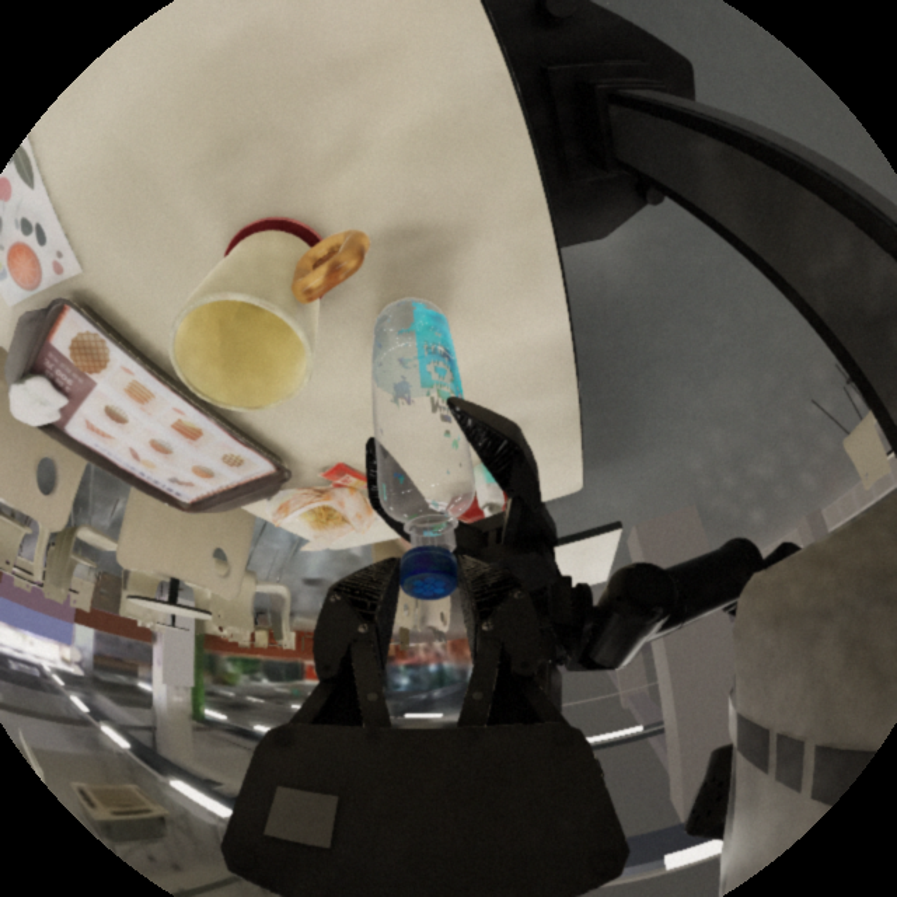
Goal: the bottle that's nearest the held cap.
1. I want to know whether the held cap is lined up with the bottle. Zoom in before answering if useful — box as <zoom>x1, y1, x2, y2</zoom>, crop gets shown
<zoom>340, 500, 490, 650</zoom>
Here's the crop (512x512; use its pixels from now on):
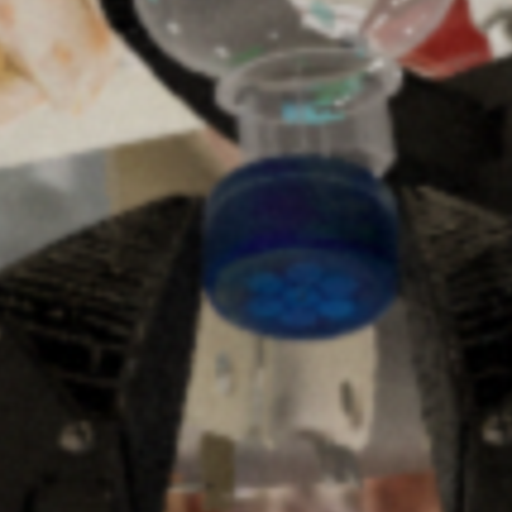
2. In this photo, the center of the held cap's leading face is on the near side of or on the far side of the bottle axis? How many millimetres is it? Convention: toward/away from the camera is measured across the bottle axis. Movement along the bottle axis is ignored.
Hard to tell from this view: probably between 10 mm to the near side and 2 mm to the far side. I'd look again from closer, or from another side.
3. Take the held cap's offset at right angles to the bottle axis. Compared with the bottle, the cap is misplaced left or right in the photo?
Left
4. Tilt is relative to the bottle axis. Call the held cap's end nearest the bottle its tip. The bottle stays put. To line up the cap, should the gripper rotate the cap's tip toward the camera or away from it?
Rotate the tip 22.5° toward the camera.
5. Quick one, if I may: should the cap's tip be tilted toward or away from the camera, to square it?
Toward
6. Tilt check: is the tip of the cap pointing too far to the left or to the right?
right
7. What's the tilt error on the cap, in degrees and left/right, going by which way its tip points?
5.0° right
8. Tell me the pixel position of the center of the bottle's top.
(318, 170)
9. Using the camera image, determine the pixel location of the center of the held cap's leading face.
(301, 212)
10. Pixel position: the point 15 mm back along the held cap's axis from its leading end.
(301, 288)
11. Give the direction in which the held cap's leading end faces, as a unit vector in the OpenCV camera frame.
[-0.04, -0.57, 0.82]
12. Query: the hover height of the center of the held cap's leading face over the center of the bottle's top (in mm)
8 mm
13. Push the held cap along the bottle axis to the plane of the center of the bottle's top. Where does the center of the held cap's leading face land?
(295, 167)
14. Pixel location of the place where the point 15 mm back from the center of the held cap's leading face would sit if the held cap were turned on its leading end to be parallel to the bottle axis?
(311, 301)
